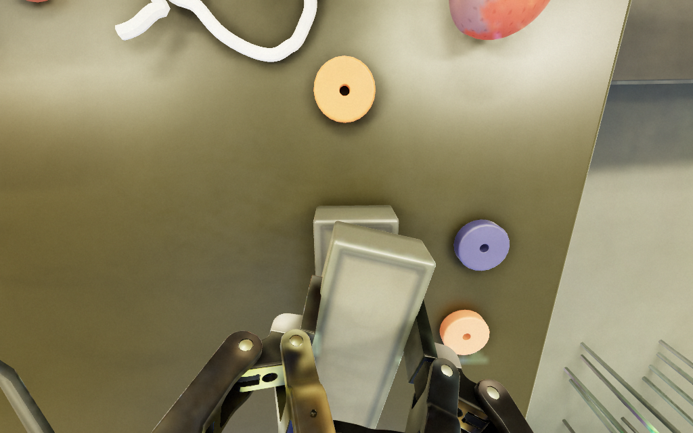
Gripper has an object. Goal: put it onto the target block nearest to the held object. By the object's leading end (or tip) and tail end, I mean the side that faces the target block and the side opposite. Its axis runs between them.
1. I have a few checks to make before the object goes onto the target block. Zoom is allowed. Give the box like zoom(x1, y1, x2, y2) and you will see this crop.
zoom(210, 143, 500, 433)
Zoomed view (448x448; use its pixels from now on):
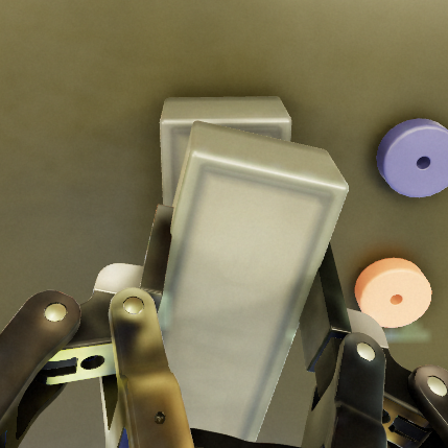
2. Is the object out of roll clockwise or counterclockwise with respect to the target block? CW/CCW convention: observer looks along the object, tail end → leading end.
Clockwise
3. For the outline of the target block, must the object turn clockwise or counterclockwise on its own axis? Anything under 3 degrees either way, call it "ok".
Counterclockwise
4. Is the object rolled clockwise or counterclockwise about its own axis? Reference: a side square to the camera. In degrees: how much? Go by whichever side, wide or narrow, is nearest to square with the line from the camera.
Clockwise, 16 degrees
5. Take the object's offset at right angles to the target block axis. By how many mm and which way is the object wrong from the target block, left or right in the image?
2.9 mm left
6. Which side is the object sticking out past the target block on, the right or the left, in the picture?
left
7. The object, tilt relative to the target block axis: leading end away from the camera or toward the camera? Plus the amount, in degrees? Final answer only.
Away, 1 degree
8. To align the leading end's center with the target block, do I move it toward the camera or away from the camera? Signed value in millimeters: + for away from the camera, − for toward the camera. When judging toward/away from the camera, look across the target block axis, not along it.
-0.6
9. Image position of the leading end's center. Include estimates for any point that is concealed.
(219,276)
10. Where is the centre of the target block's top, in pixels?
(225,260)
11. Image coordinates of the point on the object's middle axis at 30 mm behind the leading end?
(221,331)
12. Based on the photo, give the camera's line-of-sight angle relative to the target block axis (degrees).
36 degrees
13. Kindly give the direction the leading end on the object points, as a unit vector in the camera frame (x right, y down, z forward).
[0.00, -0.31, 0.95]
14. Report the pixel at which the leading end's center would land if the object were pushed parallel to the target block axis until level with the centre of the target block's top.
(218,261)
